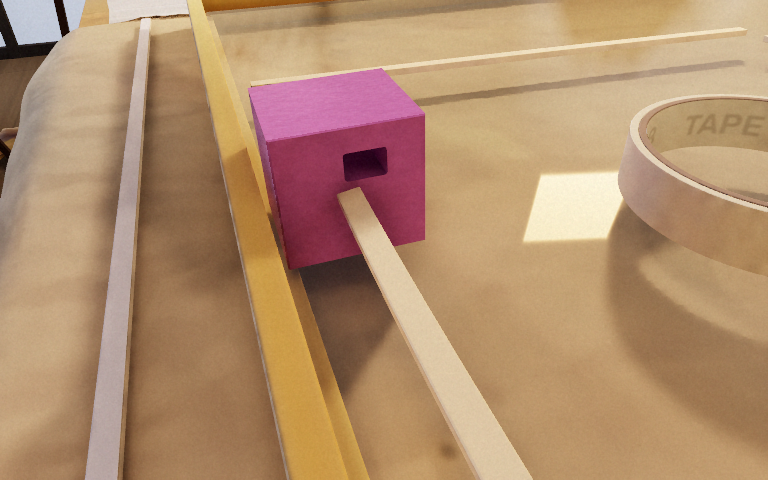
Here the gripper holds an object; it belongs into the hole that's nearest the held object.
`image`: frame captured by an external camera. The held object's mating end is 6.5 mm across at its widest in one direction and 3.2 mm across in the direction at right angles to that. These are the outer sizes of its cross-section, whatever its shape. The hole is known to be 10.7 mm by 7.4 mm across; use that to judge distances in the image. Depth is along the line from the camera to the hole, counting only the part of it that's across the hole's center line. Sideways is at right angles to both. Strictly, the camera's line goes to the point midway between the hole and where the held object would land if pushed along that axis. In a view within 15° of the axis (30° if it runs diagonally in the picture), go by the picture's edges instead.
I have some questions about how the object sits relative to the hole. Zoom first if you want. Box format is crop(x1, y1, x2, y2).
crop(240, 100, 410, 270)
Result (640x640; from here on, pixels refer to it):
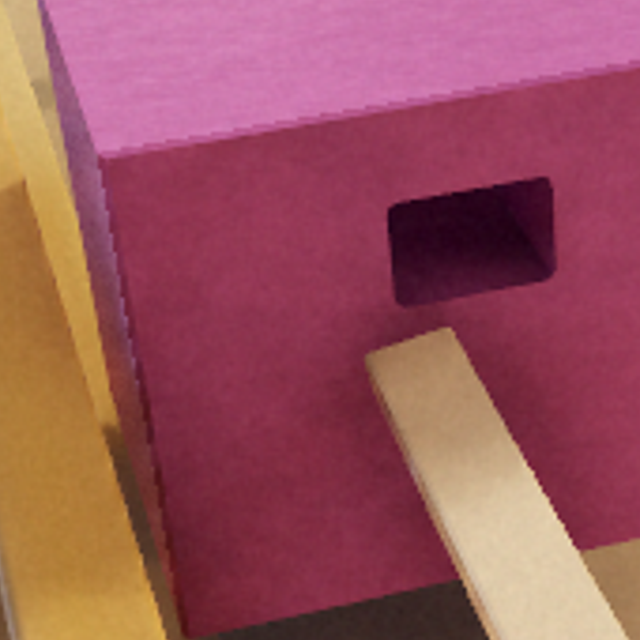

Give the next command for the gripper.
Swing the object's tail end 2 deg away from the viewer, pivoting on its leading end. Turn it 9 deg clockwise, as seen from its tail end. Shift the object 7.0 mm to the right and 4.1 mm toward the viewer. Then guide it straight in.

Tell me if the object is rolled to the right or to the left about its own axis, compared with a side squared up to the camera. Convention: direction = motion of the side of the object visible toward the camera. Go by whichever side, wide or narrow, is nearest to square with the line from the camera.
right

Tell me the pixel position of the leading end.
(412, 360)

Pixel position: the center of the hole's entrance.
(473, 242)

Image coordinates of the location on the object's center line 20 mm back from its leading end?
(508, 518)

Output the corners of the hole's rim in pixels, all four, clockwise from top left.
(385, 204), (552, 174), (556, 278), (395, 310)

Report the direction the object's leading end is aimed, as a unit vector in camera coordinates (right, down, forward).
[-0.32, -0.50, 0.80]

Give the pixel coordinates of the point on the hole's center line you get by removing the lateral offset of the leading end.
(481, 256)

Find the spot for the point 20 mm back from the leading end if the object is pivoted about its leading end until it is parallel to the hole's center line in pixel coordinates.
(503, 533)

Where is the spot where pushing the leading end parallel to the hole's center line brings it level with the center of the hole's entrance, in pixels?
(404, 346)
